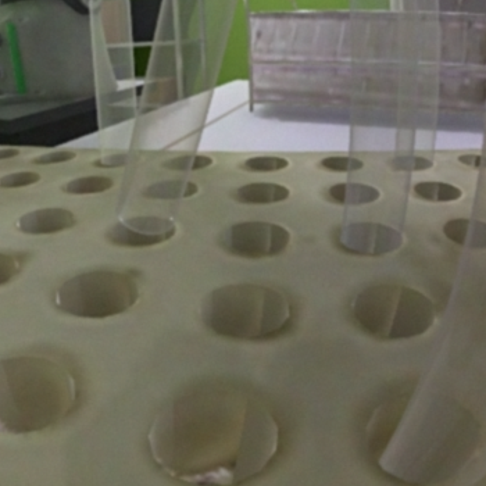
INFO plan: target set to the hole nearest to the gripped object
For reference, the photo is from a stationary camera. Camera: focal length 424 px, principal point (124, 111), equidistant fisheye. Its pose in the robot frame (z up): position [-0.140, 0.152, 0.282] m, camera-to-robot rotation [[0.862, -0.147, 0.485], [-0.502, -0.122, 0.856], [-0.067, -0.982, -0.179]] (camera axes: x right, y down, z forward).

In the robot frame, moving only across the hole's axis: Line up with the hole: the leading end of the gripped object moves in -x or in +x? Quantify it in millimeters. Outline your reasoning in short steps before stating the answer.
Move right ≈ -0.3 mm, along [0.85, -0.52, 0.00]
Move away from the camera ≈ 0.1 mm, along [0.52, 0.85, 0.00]
x: -0.3 × 0.85 + 0.1 × 0.52 = -0.2 mm
Answer: -x, 0.2 mm
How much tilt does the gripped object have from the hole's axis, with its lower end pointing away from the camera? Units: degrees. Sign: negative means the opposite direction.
+10
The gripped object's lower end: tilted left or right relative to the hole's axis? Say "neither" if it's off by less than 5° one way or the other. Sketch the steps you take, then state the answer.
Lower end at (144, 217)
30 mm back along its center line: (184, 61)
If it were straight, that would be at (134, 54)
The difference has a component of 48.0 px right
At about 6.05 px/mm, that's 48.0 / 6.05 = 7.9 mm
Its rear end leans asin(7.9 / 30) = 15° that way, so its lower end points left
Answer: Left
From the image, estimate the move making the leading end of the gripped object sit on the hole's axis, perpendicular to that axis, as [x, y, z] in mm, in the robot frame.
[-0.2, 0.3, 0.0]
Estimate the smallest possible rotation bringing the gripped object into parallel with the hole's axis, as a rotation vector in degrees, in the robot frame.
[-16, -8, 0]
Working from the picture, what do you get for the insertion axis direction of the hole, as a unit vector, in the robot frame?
[0.00, 0.00, -1.00]
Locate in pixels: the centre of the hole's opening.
(144, 229)
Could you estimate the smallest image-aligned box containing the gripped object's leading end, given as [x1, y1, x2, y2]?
[114, 200, 174, 236]
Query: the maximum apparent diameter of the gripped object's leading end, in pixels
61 px
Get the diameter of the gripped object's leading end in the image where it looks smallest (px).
33 px
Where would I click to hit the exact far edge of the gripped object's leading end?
(145, 201)
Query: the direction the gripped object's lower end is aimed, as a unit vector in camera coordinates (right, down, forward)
[-0.20, 0.92, 0.34]
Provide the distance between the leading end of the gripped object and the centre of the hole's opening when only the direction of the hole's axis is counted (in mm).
2.7 mm
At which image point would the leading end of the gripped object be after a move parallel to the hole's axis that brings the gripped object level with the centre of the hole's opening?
(145, 230)
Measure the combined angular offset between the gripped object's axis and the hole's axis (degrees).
18°
